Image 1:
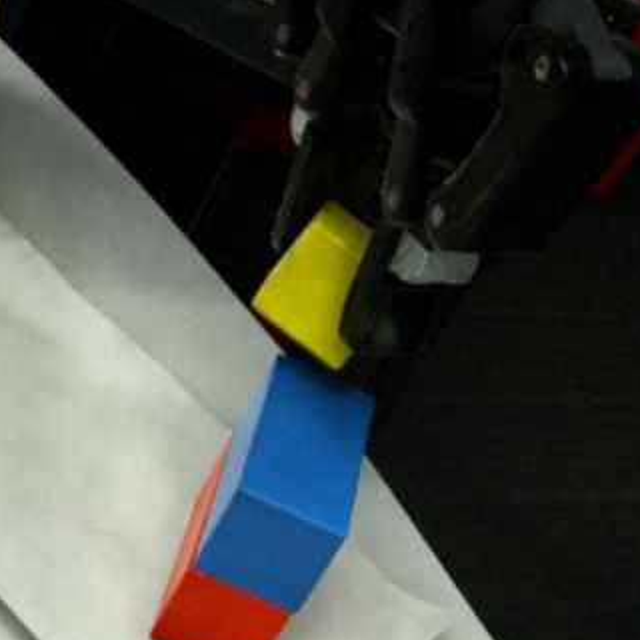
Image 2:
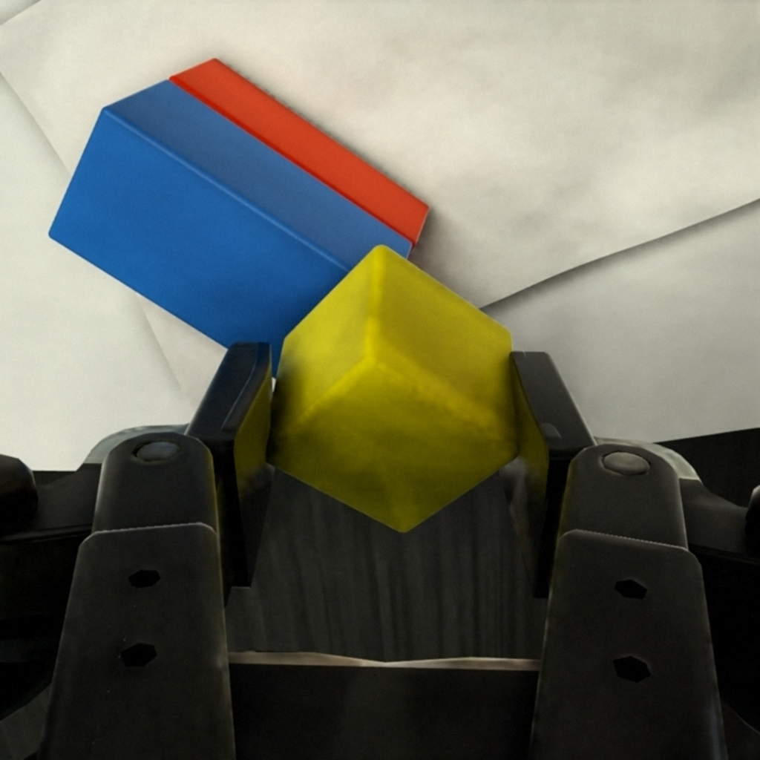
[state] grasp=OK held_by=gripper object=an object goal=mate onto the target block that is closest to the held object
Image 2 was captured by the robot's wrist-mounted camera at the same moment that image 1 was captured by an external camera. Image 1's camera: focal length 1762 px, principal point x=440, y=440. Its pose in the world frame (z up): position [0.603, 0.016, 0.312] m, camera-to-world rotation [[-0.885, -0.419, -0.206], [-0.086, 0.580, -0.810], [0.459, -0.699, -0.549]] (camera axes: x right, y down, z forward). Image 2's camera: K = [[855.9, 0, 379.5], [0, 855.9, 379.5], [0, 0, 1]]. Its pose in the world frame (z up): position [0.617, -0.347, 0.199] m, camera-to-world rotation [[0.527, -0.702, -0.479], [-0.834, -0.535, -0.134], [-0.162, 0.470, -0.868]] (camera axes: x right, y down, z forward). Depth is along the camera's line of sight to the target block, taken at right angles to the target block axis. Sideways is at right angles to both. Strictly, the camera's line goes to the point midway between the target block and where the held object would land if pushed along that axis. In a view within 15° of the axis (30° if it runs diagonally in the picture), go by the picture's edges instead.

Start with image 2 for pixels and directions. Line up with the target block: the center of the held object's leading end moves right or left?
left

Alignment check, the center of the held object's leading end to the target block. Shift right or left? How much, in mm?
left, 32.8 mm

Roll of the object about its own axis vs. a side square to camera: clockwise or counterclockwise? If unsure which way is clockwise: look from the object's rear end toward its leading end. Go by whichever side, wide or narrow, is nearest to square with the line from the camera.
clockwise

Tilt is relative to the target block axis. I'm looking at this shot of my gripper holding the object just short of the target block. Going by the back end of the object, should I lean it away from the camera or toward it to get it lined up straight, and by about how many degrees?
Toward the camera, 11°

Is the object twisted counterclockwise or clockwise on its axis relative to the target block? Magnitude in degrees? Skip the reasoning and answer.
clockwise, 8 degrees

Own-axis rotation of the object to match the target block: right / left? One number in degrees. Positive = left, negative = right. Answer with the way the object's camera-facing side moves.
+8

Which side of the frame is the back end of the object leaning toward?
Right

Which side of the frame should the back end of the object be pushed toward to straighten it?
Left
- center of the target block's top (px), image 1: x=311, y=439
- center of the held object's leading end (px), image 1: x=300, y=324
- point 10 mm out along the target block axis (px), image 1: x=329, y=410
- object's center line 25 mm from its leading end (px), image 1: x=359, y=251
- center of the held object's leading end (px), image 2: x=396, y=333
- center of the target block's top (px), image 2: x=215, y=266
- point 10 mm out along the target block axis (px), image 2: x=196, y=287
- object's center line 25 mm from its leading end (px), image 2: x=388, y=444
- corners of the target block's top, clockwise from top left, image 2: x=101, y=103, x=394, y=296, x=315, y=407, x=43, y=237
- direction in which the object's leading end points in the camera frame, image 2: [0.06, -0.70, 0.71]
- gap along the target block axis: 7.7 mm
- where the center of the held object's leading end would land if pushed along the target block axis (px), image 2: x=403, y=315
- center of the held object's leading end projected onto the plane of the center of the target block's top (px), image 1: x=288, y=346
